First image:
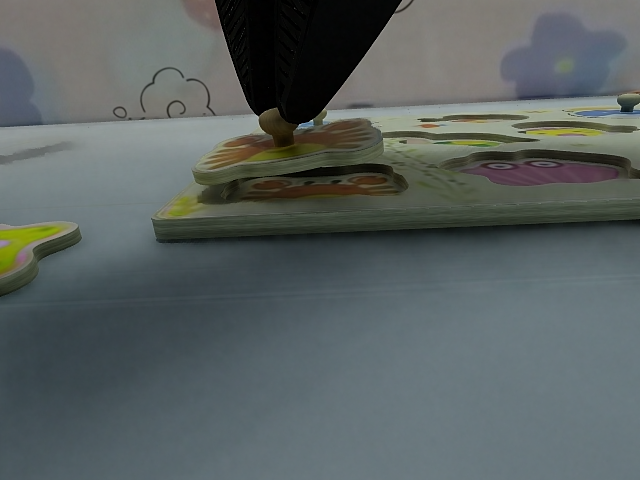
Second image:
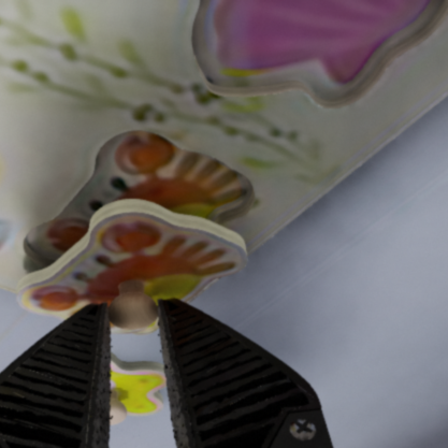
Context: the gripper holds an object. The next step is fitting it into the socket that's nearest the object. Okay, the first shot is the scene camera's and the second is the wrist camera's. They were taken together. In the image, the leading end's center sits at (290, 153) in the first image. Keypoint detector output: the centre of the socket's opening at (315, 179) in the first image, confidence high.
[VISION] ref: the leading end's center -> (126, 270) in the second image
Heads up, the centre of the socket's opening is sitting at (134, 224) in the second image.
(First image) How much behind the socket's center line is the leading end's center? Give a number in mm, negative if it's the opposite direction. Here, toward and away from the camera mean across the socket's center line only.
-1.6

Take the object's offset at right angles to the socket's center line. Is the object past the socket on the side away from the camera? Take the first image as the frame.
No

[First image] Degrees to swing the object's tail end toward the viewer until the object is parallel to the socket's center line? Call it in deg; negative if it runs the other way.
-4

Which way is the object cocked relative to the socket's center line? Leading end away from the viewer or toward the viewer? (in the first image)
away

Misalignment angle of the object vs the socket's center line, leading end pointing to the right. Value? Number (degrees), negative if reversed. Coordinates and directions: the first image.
6

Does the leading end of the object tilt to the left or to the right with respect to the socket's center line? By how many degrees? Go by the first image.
right, 6 deg

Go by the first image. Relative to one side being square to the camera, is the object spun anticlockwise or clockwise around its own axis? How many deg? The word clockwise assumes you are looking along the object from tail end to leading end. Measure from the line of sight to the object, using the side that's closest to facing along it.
clockwise, 8 deg

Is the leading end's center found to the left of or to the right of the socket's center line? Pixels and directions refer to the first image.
left

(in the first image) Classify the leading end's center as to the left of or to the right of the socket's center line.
left

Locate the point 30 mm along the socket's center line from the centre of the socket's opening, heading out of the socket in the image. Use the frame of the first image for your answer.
(309, 86)

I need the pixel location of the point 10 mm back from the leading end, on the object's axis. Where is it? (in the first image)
(284, 122)

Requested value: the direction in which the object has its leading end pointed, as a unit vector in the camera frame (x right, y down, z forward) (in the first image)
[0.16, 0.87, 0.46]

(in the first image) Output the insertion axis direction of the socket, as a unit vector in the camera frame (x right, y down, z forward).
[0.05, 0.92, 0.39]

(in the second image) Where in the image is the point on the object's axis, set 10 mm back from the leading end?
(127, 303)

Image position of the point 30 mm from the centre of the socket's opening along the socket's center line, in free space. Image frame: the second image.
(139, 316)

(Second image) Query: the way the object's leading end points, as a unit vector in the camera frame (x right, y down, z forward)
[-0.05, -0.85, 0.52]

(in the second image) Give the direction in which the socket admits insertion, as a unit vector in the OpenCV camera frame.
[-0.04, -0.77, 0.64]

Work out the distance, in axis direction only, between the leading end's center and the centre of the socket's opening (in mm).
9.7 mm

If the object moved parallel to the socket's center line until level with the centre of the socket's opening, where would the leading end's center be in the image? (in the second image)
(124, 242)

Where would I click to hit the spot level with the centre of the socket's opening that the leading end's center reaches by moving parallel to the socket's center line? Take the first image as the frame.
(292, 182)

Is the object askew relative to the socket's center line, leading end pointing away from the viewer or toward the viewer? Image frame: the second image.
toward

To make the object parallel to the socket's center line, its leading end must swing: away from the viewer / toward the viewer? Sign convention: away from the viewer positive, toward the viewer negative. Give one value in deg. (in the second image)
8

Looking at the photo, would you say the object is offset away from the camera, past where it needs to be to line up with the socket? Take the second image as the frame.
Yes

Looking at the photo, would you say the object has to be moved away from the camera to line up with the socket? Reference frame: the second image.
No
